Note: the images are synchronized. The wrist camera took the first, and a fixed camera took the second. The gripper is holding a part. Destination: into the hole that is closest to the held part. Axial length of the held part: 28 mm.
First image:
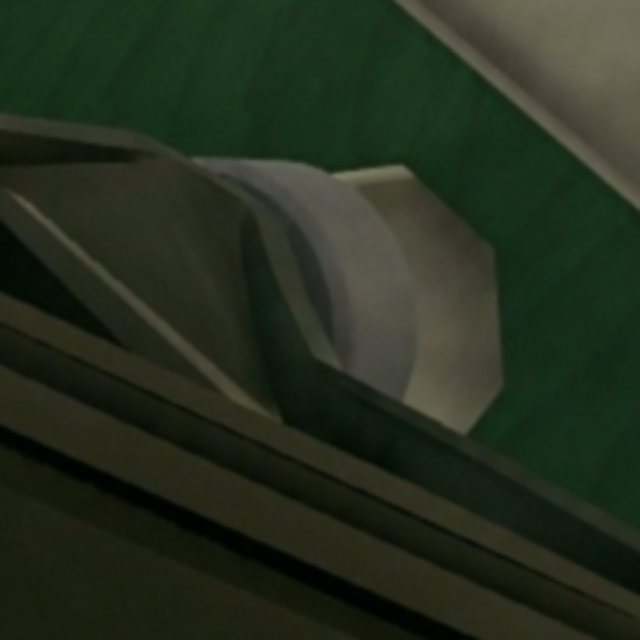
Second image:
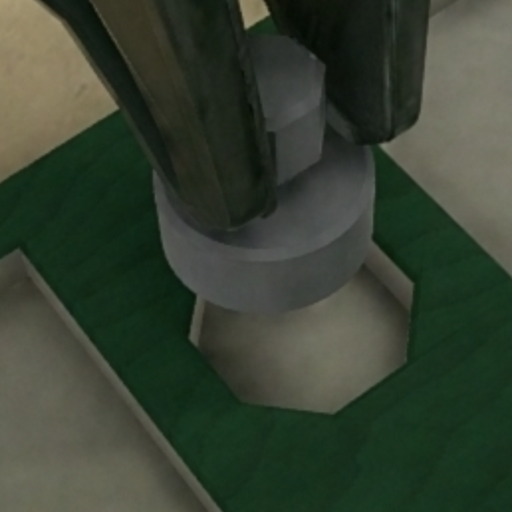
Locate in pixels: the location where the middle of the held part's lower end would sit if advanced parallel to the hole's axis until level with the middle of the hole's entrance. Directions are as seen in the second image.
(271, 302)
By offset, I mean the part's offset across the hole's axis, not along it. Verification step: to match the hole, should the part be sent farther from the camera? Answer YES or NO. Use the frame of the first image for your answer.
YES
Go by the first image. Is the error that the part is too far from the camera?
No
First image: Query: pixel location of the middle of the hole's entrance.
(348, 329)
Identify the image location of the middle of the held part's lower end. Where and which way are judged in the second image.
(266, 230)
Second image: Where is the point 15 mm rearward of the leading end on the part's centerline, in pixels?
(261, 152)
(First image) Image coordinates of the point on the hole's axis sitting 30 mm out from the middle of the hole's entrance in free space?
(157, 316)
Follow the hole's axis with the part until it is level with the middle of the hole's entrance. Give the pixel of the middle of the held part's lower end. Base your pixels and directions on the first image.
(388, 328)
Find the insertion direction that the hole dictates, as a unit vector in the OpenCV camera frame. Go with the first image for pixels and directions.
[0.57, 0.12, 0.81]
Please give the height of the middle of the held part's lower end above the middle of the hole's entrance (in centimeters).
1.85
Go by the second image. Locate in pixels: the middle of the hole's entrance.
(301, 307)
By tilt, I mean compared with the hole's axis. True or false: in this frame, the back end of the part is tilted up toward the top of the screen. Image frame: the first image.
False
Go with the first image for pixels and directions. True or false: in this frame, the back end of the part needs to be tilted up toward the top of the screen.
True
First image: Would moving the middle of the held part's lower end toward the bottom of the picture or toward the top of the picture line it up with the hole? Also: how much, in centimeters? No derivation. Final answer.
0.03 cm down
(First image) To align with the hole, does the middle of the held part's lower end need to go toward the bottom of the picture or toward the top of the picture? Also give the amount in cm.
0.03 cm down
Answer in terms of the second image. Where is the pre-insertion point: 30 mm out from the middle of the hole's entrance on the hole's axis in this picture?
(297, 183)
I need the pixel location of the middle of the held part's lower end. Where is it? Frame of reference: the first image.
(280, 320)
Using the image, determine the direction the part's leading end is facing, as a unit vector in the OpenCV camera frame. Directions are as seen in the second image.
[0.12, 0.58, 0.81]
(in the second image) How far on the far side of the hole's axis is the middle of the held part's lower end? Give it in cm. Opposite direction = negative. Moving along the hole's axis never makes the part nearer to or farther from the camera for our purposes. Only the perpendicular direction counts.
+0.09
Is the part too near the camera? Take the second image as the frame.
No
